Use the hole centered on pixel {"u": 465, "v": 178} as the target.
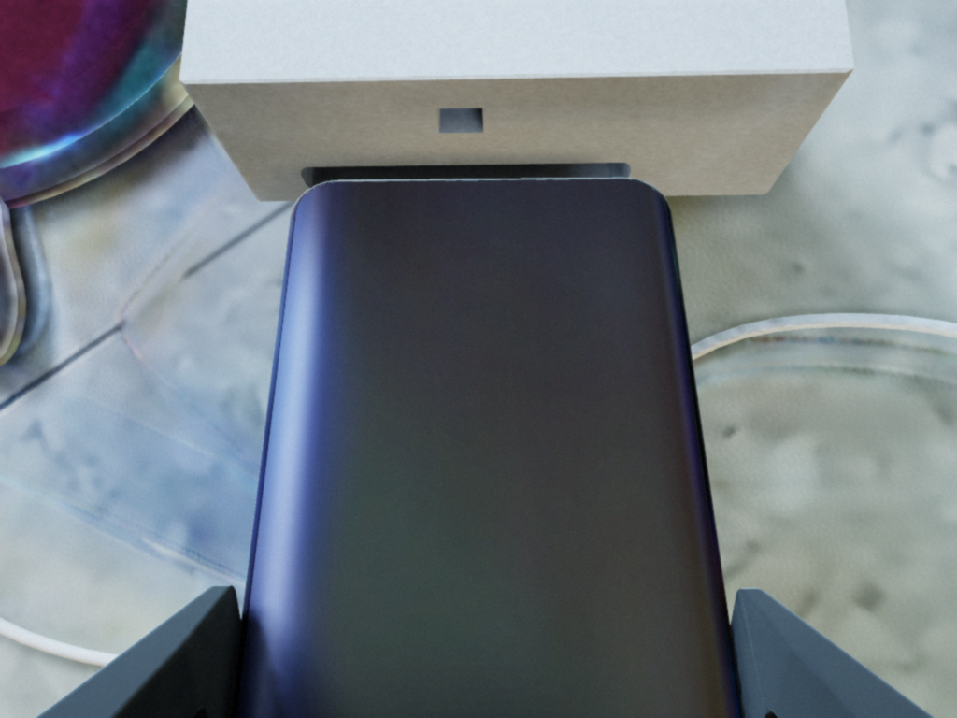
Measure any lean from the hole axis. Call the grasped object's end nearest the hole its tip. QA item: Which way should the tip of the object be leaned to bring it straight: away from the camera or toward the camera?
The tip should be leaned 12.0° toward the camera.
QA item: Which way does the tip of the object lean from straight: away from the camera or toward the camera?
The tip leans 12.0° away from the camera.
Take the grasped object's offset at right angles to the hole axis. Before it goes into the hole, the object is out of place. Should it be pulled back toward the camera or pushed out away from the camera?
Pushed out
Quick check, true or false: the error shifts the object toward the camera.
True
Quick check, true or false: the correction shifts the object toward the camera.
False
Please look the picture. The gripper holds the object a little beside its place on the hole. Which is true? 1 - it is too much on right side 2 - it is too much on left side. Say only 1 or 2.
1
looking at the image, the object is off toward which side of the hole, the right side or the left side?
the right side
